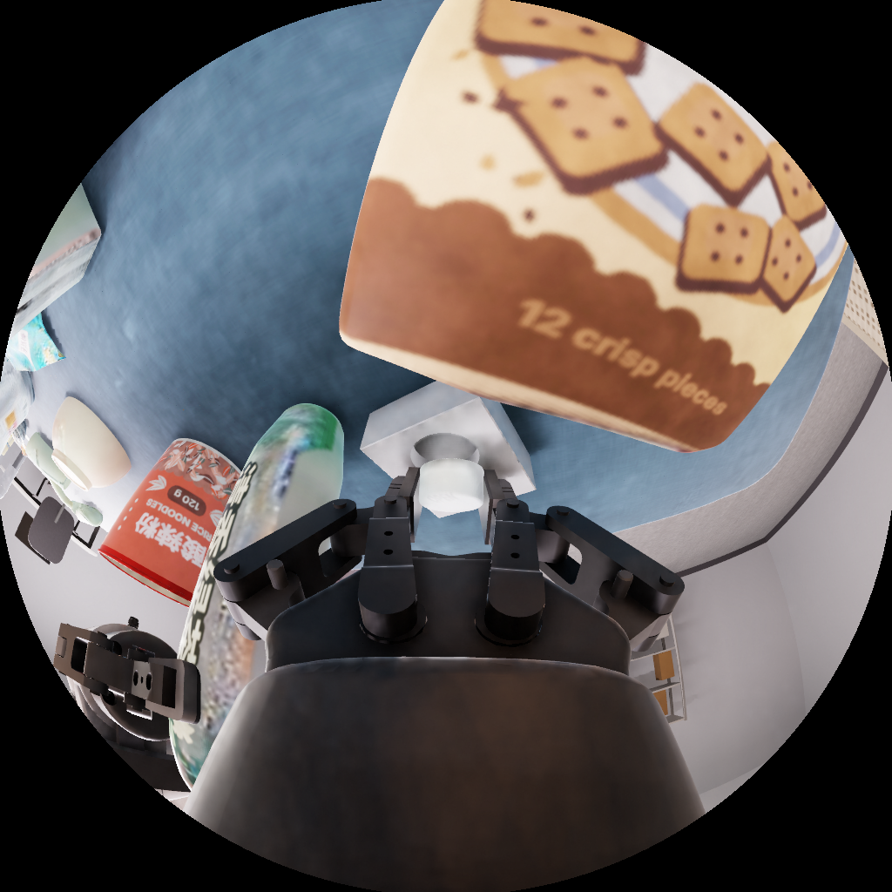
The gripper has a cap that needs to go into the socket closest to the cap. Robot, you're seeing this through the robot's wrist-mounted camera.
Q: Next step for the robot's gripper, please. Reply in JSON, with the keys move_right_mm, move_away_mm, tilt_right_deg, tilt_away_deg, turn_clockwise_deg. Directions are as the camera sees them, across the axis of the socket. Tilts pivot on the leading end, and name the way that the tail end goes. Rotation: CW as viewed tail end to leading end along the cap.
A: {"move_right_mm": -3.5, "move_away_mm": -2.9, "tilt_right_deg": 1, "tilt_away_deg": -16, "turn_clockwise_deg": 0}
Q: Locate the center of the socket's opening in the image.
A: (444, 457)
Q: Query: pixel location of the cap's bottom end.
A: (451, 471)
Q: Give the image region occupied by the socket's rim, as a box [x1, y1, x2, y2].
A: [410, 432, 479, 478]
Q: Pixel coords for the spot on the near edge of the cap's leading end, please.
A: (452, 458)
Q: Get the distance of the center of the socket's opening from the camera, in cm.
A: 15.1 cm
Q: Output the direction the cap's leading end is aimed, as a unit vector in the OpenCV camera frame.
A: [0.03, -0.89, 0.45]
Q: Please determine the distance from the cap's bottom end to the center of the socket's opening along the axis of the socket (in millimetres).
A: 6
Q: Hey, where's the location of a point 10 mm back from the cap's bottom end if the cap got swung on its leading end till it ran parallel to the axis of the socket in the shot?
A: (451, 488)
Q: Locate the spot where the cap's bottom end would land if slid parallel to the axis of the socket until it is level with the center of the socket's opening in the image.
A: (452, 461)
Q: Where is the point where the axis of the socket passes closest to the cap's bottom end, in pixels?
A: (444, 467)
